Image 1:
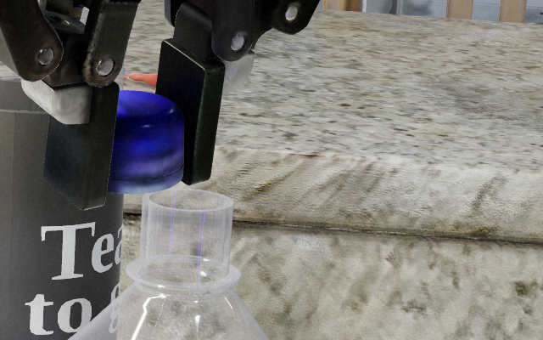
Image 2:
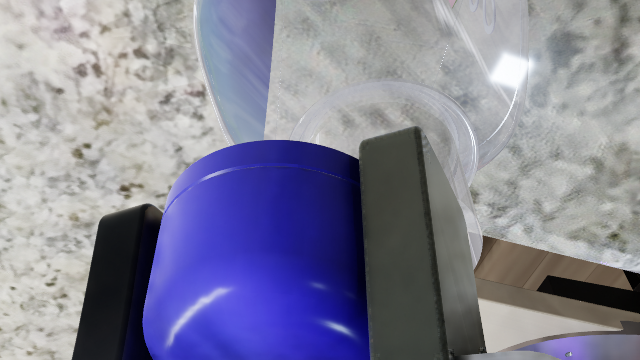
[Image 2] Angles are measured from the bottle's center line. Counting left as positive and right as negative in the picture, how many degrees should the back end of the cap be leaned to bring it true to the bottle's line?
-3°
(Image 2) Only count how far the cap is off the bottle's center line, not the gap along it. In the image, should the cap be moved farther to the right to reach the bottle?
Yes
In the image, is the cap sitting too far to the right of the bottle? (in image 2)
No
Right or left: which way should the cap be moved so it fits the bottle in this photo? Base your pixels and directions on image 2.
right
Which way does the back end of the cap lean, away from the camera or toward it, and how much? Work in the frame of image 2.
Away from the camera, 8 degrees.
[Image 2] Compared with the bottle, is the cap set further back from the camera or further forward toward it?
Further forward
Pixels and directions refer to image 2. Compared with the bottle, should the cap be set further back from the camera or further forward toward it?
Further back
